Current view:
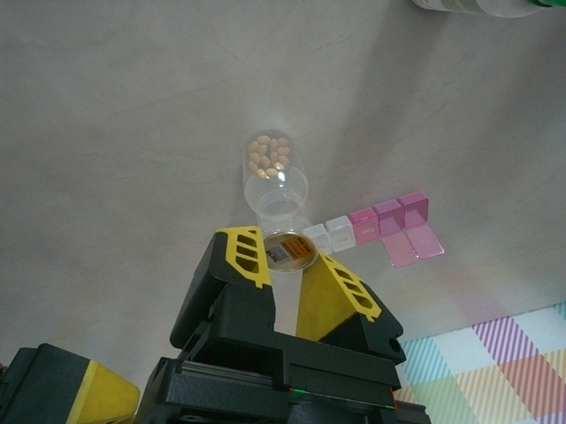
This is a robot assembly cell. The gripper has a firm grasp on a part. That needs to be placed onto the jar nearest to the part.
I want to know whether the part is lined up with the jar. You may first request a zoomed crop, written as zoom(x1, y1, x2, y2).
zoom(250, 150, 350, 250)
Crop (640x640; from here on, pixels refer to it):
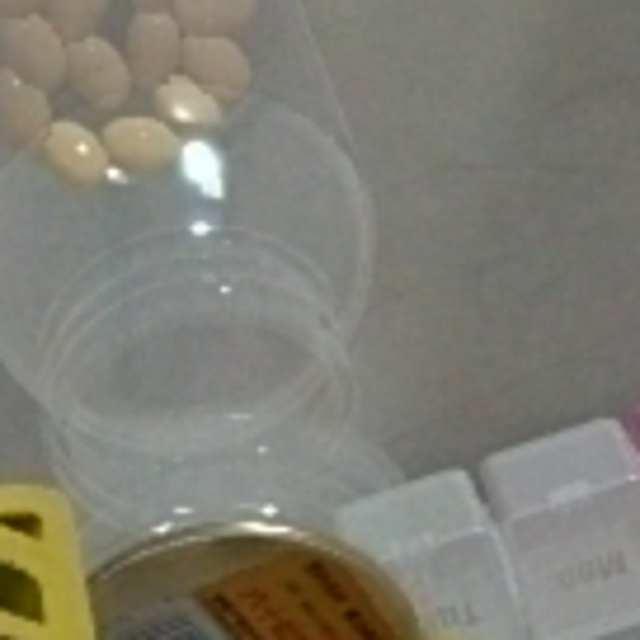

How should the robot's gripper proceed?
Tilt the part's back end 6° right, pivoting on its leading end. Shift the part 1.6 mm toward the camera. Then push it straight on.

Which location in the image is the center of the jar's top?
(208, 434)

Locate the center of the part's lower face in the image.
(230, 549)

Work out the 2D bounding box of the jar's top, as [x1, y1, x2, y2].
[51, 310, 361, 545]

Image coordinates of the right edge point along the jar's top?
(361, 403)

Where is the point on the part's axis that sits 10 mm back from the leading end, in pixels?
(234, 623)

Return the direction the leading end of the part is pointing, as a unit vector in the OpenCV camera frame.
[-0.03, -0.64, 0.77]

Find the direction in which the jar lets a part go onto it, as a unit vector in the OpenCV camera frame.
[-0.13, -0.64, 0.76]

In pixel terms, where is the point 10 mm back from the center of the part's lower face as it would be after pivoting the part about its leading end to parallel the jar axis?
(244, 622)
